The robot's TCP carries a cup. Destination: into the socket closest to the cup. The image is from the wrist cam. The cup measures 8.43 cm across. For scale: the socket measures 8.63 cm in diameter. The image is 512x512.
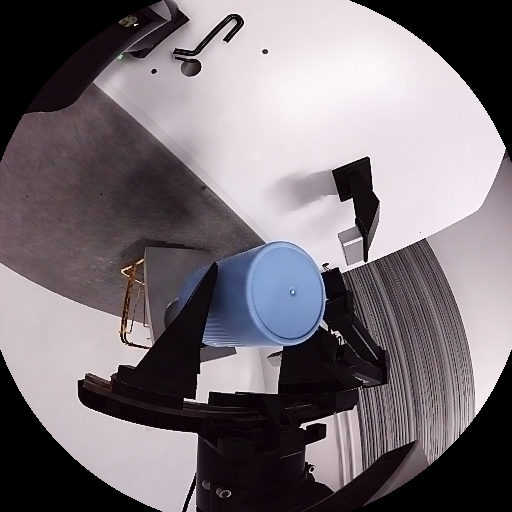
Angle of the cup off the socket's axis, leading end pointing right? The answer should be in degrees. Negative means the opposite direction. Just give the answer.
1
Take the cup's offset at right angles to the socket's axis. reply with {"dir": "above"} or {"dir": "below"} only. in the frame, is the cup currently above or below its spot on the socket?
{"dir": "below"}
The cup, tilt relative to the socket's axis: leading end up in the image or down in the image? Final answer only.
up
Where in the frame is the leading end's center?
(220, 305)
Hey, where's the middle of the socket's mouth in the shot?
(192, 321)
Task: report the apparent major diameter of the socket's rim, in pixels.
57
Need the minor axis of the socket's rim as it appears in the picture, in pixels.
51
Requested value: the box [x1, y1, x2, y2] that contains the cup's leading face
[178, 264, 255, 346]
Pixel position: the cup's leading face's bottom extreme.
(212, 346)
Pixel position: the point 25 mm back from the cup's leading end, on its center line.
(229, 303)
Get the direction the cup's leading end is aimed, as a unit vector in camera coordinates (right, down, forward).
[-0.52, 0.29, 0.80]
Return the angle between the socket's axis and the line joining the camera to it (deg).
21
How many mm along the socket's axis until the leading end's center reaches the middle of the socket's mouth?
Unclear from this far: about 93 to 123 mm. A closer look would settle it.
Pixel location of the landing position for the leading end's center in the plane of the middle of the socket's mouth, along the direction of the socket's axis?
(190, 326)
